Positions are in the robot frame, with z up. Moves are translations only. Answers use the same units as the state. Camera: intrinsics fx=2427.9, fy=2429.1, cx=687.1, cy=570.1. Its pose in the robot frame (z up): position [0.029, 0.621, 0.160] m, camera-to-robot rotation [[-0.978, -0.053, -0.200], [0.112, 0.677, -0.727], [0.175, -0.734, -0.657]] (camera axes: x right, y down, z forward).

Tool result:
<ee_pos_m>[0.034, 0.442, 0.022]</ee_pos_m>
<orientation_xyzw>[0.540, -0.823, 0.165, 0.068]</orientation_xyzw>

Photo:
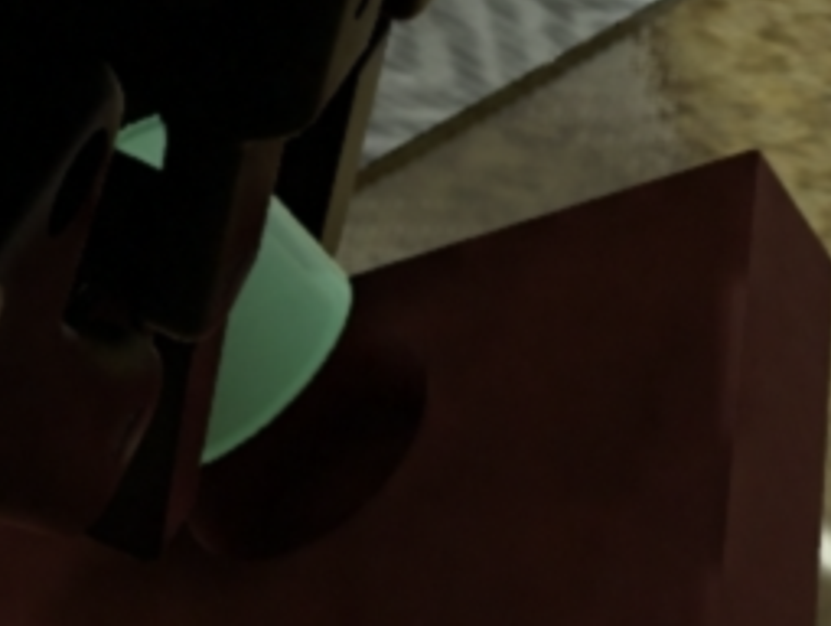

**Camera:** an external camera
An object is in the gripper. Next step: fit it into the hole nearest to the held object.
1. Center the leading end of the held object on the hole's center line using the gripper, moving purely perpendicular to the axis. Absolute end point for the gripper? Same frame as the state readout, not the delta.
[0.033, 0.445, 0.022]

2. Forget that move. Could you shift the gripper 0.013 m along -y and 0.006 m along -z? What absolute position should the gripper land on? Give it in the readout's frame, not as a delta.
[0.034, 0.429, 0.016]
